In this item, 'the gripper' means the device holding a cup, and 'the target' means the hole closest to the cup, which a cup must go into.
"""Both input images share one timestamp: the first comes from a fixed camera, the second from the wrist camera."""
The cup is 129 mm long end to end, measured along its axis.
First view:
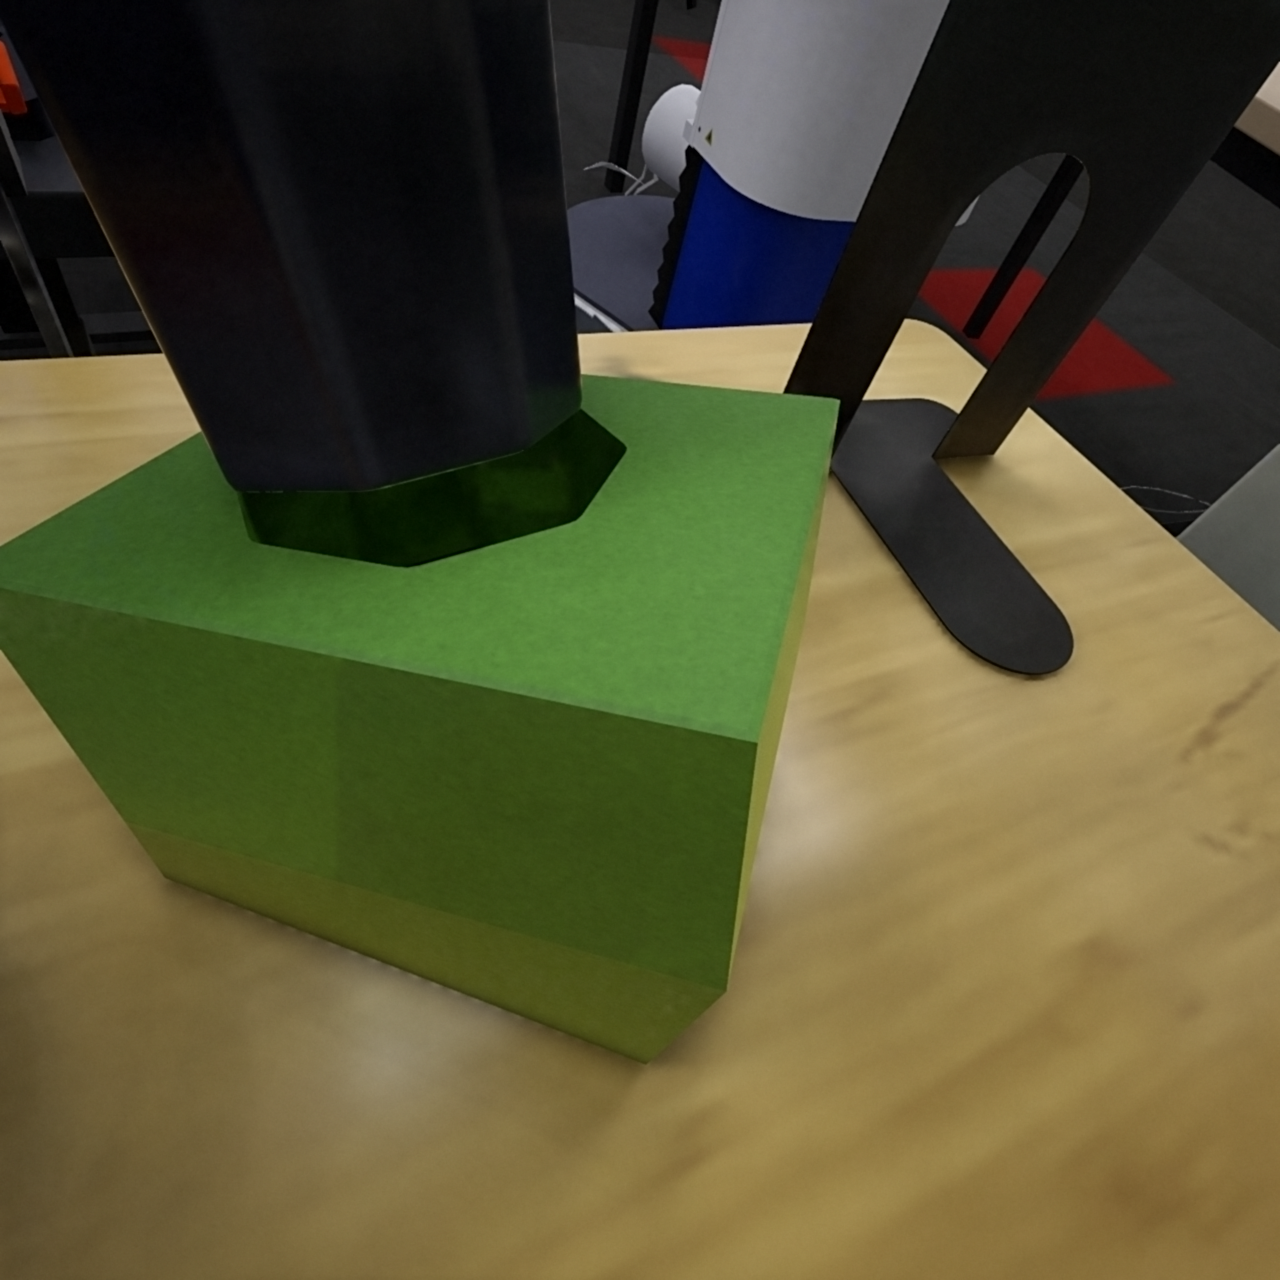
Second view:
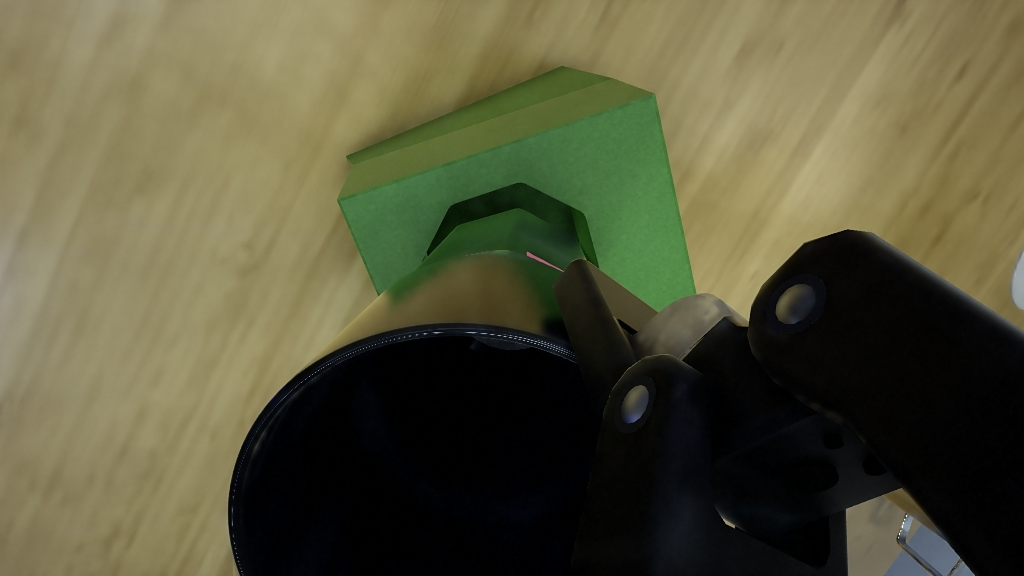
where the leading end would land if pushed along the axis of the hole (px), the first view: (414, 466)
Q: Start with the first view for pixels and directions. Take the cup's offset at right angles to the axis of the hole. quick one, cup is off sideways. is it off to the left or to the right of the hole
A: to the left
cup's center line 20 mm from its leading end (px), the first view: (369, 297)
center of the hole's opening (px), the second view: (512, 272)
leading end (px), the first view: (407, 435)
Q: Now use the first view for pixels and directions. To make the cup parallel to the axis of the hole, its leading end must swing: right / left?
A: left
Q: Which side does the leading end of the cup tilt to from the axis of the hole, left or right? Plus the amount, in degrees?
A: 3° right
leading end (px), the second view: (511, 287)
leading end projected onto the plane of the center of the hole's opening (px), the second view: (509, 281)
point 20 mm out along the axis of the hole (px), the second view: (519, 295)
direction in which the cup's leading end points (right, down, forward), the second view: [0.05, -0.32, 0.94]
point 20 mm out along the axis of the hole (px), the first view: (408, 333)
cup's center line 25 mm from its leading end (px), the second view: (506, 314)
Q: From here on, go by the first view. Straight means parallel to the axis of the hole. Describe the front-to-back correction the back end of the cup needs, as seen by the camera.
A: Leaning toward the camera
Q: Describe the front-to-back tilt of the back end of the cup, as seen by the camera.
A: Leaning away from the camera
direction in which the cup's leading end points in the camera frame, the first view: [0.12, 0.85, 0.51]
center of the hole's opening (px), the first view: (433, 459)
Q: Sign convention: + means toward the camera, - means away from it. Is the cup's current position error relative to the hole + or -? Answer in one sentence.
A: The error is +.
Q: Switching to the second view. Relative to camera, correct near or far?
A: Near
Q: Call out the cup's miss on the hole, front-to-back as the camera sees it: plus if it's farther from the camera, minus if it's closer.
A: +3.1 mm
